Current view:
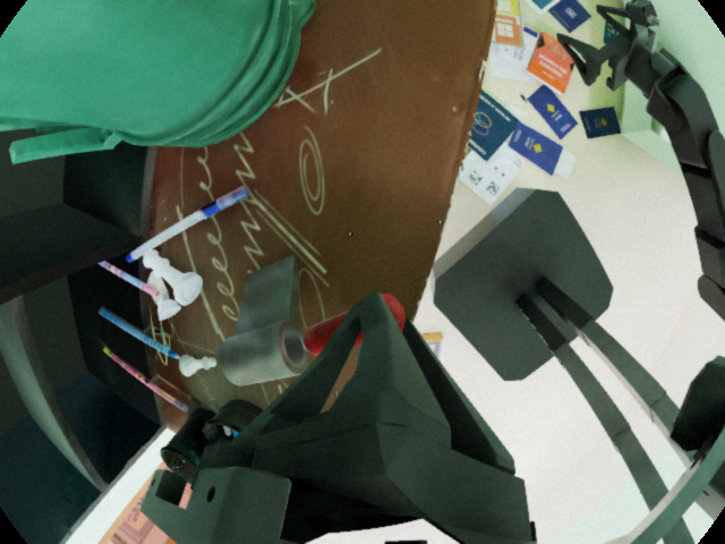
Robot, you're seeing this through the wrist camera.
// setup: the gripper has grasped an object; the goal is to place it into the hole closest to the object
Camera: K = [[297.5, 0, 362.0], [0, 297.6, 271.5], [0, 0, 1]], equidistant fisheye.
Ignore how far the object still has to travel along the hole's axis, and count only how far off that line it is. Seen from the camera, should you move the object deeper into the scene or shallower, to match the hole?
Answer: Shallower

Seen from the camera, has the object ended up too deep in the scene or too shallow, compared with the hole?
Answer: Too deep

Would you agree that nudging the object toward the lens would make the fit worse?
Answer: No

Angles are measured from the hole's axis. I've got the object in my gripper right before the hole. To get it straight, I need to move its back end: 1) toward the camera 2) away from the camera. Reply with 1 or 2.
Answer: 2

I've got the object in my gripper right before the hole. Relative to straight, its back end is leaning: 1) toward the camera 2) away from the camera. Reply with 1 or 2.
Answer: 1

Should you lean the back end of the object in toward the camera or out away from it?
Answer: away
